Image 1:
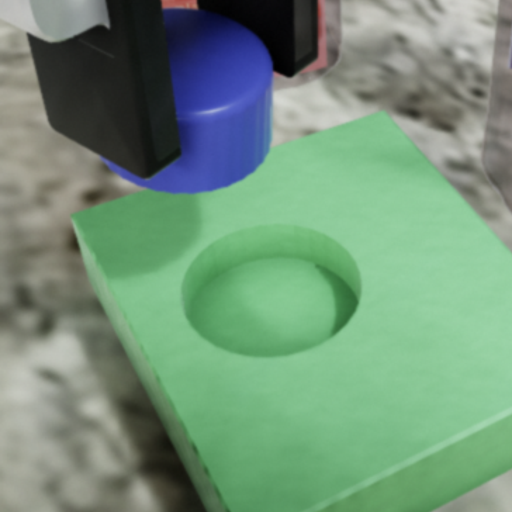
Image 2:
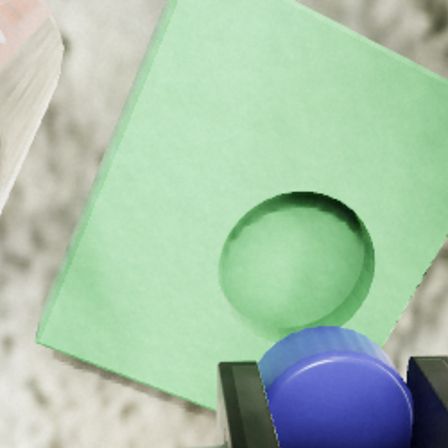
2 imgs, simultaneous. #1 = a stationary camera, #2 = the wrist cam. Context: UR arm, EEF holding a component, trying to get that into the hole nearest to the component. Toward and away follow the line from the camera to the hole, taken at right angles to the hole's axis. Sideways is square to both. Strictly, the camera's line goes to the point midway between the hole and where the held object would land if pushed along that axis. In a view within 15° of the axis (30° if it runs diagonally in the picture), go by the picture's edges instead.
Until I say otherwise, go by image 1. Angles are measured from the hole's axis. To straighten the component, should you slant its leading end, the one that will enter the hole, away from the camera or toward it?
toward

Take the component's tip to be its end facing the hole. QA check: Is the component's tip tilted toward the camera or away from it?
The tip is tilted 3° away from the camera.

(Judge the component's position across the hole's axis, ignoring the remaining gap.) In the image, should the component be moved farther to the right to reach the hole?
Yes

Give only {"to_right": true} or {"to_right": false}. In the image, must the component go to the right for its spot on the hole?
{"to_right": true}

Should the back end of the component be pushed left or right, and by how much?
Left, 6°

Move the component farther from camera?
No

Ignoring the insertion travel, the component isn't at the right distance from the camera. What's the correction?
Bring it closer to the camera.
